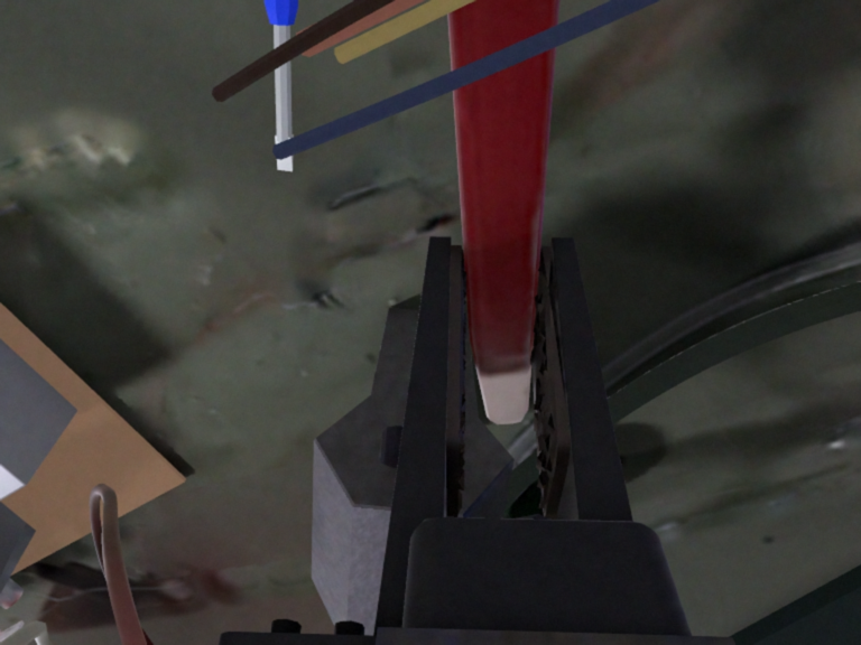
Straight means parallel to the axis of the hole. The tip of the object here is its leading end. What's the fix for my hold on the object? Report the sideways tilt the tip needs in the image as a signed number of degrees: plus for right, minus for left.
-9°
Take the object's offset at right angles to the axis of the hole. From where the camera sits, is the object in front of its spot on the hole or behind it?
in front
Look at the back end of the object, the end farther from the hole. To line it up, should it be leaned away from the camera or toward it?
Away
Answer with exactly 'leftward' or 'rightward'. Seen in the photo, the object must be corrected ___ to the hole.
leftward
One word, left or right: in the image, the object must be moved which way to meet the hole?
left
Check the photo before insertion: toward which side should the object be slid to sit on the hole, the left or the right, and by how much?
The left, 19.1 mm
